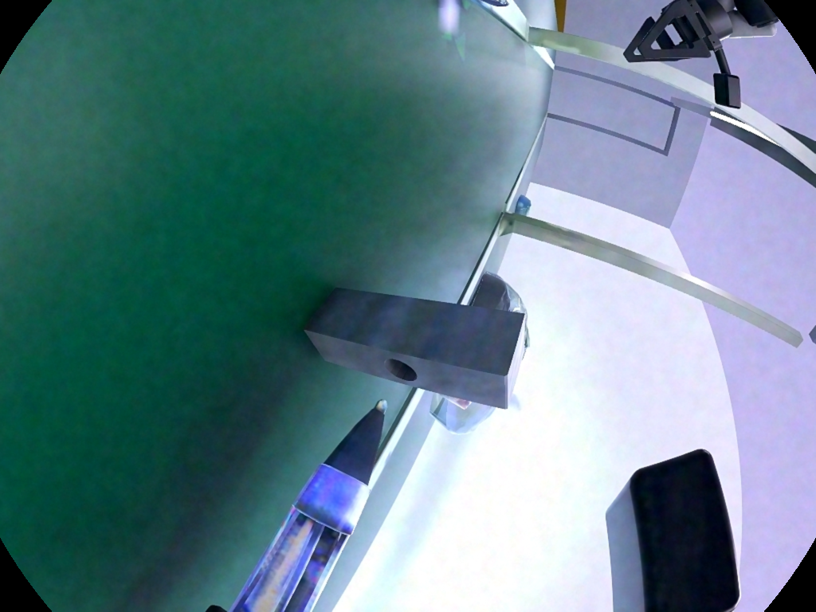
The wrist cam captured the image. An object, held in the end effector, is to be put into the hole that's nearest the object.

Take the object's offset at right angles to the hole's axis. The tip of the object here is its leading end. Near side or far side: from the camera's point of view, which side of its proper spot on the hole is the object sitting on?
Far side

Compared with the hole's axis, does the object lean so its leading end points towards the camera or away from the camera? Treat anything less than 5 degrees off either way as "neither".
neither

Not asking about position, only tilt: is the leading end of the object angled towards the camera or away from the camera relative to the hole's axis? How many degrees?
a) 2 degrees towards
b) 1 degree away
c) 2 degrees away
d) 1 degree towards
c

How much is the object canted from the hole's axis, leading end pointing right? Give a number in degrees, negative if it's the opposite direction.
-2

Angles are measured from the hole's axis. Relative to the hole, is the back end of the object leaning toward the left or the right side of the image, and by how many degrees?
Toward the right side, 2 degrees
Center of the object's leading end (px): (384, 400)
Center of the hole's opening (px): (400, 370)
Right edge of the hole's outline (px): (416, 379)
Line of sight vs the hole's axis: 65 degrees
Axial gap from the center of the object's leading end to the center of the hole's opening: 13.6 mm
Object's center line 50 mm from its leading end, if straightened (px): (318, 515)
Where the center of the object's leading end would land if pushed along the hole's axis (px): (399, 372)
